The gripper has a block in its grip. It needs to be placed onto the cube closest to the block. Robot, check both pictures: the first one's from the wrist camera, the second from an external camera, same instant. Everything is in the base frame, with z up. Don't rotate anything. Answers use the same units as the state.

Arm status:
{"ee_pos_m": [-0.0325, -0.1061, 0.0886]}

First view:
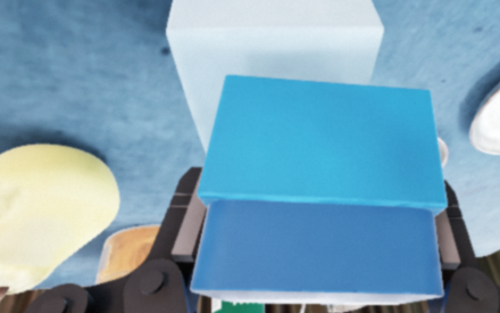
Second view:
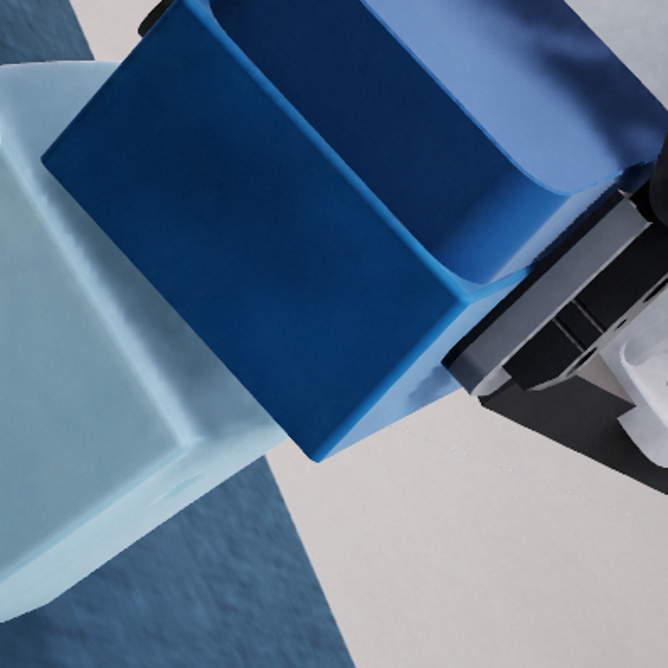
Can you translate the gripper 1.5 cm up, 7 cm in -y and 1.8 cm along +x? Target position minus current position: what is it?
[0.0180, -0.0700, 0.0150]
